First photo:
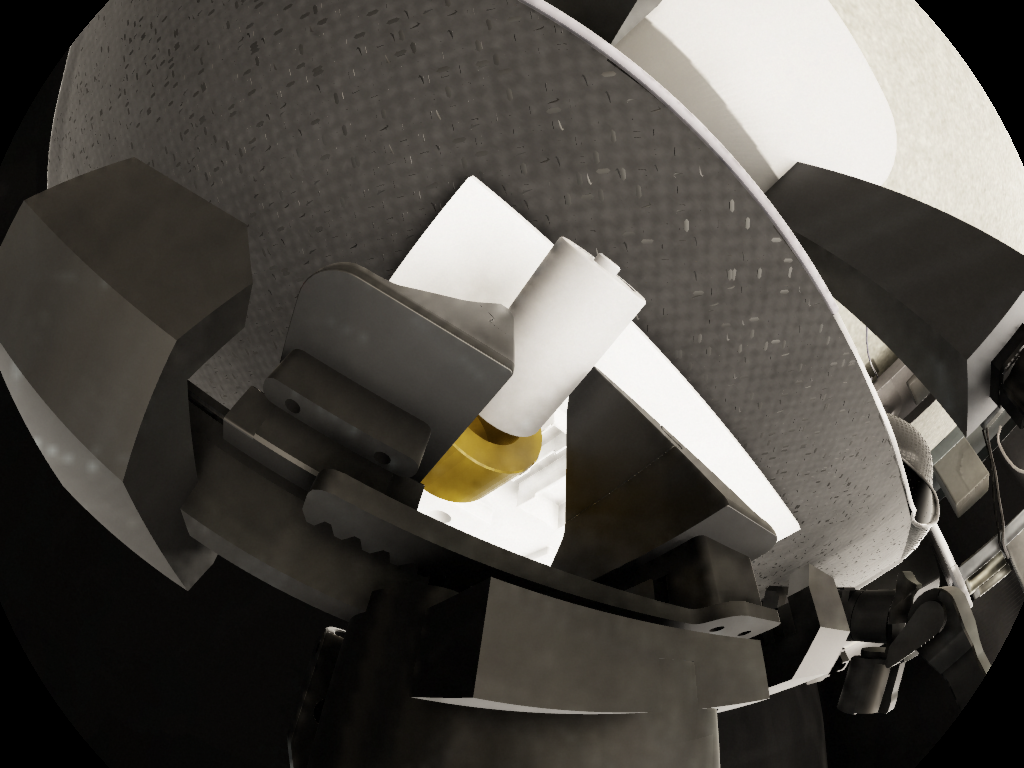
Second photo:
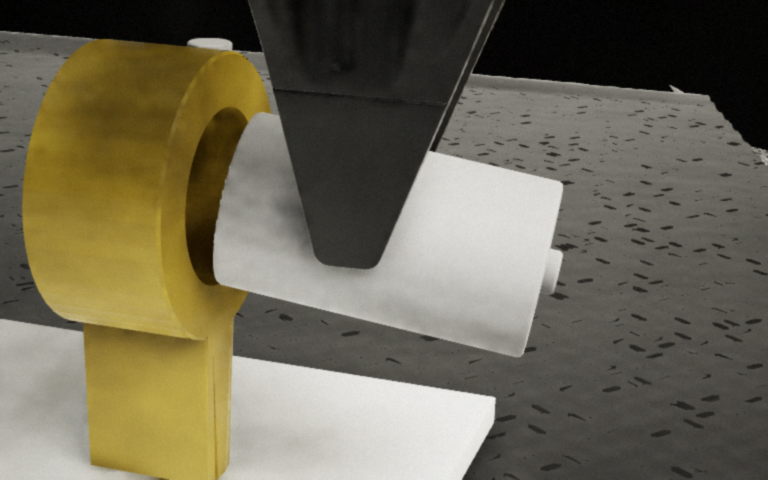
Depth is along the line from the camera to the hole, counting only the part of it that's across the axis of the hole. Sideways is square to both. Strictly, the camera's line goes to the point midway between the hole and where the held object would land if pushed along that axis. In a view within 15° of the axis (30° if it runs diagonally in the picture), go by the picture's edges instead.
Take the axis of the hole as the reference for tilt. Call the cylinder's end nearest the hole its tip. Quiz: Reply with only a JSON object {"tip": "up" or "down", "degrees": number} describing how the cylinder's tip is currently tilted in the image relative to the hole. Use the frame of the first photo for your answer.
{"tip": "down", "degrees": 11}

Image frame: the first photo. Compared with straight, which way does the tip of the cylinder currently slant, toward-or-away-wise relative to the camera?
Toward the camera

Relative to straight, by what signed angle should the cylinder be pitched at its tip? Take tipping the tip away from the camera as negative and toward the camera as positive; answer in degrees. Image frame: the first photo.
-5°

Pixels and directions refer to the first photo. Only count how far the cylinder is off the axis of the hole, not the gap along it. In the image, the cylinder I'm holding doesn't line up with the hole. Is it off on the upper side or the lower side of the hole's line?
lower
